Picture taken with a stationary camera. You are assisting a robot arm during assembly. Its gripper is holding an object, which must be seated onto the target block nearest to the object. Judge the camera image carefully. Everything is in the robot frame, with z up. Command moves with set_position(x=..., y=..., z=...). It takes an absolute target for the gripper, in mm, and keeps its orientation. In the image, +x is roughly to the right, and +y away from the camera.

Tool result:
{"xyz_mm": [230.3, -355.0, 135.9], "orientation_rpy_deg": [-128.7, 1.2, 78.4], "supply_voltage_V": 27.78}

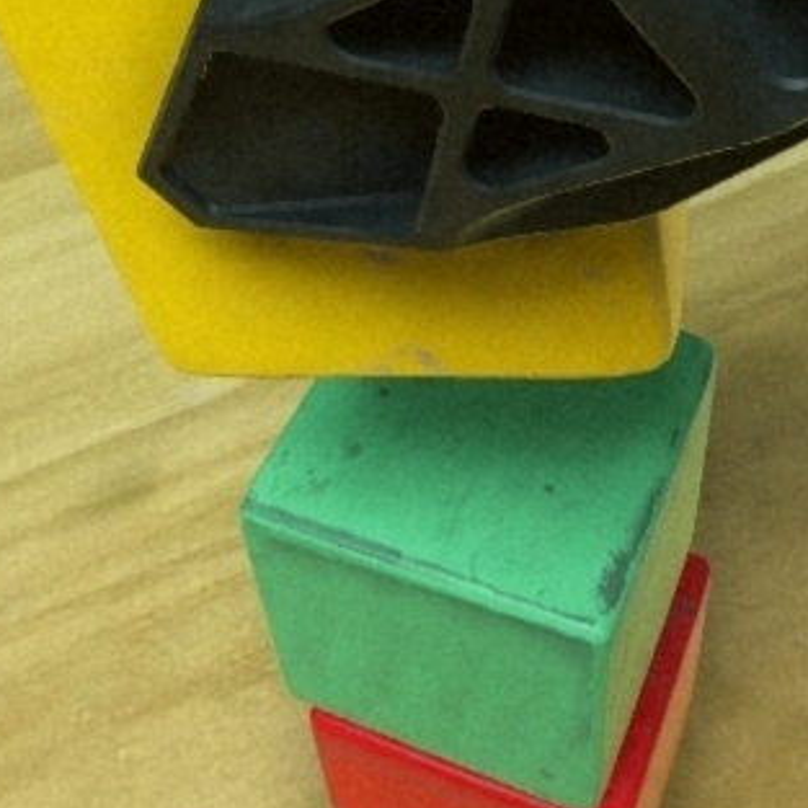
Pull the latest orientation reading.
[-128.7, 1.2, 78.4]
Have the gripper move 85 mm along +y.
set_position(x=230.3, y=-270.0, z=135.9)
